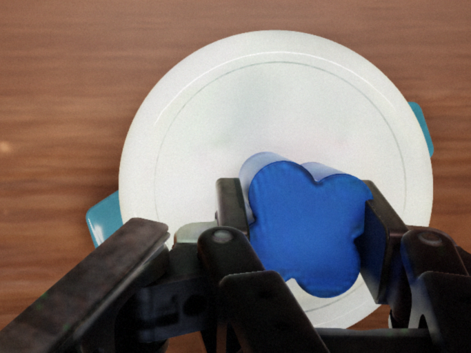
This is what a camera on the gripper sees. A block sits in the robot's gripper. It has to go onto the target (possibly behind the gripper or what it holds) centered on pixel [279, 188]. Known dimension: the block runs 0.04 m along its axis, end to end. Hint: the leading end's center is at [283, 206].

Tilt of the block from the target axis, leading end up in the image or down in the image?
up
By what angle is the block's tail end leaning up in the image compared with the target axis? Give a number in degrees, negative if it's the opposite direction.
-4
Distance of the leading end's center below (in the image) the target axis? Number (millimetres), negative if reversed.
6.5
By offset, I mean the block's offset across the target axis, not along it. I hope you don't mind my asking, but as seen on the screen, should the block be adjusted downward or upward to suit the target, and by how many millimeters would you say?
Upward, 6.5 mm
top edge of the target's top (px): [279, 37]
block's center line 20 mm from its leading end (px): [292, 217]
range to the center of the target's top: 19.6 cm
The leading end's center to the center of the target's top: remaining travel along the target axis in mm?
Hard to tell when looking along the axis: about 0 to 15 mm. A look from the side would settle it.
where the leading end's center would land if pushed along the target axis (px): [282, 206]
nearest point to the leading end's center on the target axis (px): [280, 188]
